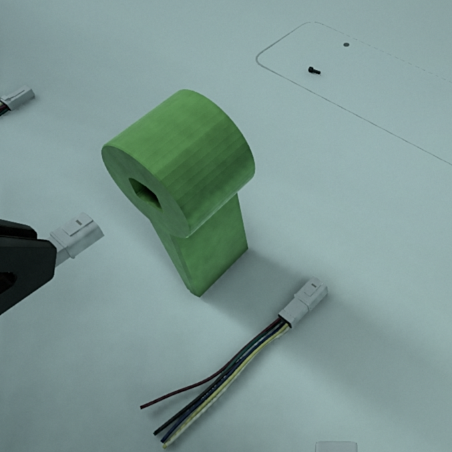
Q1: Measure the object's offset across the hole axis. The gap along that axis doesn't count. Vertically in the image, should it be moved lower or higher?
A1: Lower
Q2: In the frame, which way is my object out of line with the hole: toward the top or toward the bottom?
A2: top
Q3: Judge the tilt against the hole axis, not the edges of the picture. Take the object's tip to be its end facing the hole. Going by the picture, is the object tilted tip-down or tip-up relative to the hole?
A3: tip-down
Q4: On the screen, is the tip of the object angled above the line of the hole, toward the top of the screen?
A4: No
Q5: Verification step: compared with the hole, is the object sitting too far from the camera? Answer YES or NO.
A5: YES
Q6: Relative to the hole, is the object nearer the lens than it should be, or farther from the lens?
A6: Farther
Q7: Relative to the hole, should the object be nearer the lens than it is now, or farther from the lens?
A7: Nearer
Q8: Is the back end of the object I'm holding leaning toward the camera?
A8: No.
